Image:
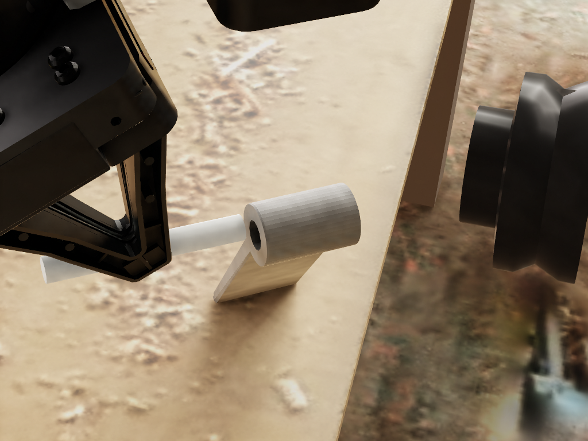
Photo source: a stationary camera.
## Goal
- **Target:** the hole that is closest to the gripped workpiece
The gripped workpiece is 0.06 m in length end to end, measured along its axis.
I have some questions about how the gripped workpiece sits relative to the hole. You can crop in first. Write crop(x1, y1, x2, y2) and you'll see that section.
crop(140, 150, 290, 300)
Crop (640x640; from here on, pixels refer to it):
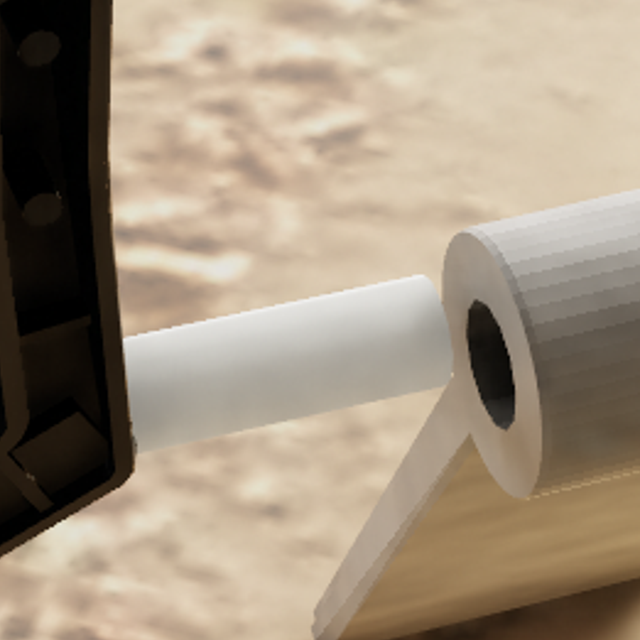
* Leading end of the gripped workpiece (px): [433, 330]
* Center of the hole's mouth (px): [490, 365]
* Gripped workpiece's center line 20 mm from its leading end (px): [160, 389]
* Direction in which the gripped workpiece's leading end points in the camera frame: [0.93, -0.20, 0.31]
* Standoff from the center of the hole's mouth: 2.7 mm
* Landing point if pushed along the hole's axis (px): [470, 321]
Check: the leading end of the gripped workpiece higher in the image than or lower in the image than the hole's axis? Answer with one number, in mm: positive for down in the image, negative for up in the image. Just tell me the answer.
-3.3
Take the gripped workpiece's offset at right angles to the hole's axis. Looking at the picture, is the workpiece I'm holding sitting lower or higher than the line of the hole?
higher
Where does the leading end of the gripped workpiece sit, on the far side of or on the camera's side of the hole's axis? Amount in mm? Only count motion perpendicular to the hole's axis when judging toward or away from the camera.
Far side, 2.5 mm
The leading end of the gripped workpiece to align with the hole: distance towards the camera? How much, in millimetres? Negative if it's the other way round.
2.5
